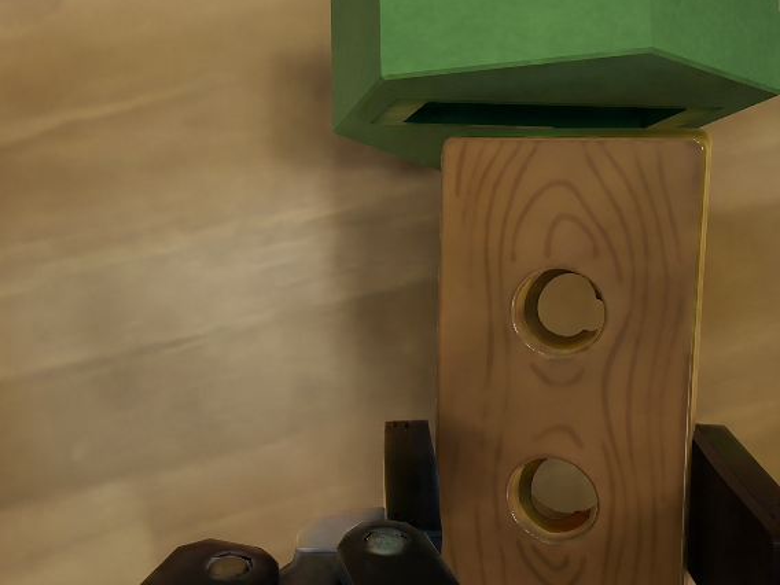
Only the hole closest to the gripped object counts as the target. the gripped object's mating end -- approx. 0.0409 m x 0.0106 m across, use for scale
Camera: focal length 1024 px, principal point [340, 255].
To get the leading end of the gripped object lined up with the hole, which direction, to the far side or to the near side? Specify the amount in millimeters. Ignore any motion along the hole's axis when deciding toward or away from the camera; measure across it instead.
far side, 19 mm
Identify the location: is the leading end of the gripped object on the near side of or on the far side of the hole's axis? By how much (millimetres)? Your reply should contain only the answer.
near side, 19 mm
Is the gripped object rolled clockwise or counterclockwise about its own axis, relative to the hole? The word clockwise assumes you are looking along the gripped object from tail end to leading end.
counterclockwise
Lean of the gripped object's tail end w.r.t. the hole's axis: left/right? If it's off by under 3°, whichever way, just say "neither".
left
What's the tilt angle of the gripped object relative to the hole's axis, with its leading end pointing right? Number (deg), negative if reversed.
3.7
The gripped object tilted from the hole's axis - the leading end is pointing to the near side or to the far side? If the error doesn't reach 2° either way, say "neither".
near side
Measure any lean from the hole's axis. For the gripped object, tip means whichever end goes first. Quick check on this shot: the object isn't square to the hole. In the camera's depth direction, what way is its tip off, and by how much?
Toward the camera, 12.3°
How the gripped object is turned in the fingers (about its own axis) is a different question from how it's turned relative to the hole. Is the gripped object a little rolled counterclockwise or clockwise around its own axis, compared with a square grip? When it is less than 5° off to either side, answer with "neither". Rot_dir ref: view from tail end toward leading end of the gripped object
counterclockwise
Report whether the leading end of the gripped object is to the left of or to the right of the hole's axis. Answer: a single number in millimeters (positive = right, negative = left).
5
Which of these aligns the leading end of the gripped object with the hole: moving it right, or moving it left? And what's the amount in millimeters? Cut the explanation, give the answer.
left, 5 mm
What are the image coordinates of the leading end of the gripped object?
[572, 128]
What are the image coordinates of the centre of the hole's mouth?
[542, 115]
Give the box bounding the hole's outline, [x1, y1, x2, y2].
[402, 100, 688, 129]
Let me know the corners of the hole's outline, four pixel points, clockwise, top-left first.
[402, 122], [428, 100], [688, 109], [642, 129]
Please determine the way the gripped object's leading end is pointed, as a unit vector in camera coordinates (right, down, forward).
[0.00, -0.99, -0.13]
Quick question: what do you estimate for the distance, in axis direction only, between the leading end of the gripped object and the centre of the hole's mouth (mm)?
7 mm
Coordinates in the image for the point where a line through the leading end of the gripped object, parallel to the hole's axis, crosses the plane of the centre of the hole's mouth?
[570, 86]
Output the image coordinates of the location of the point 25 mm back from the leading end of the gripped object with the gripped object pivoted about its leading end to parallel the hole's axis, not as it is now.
[578, 287]
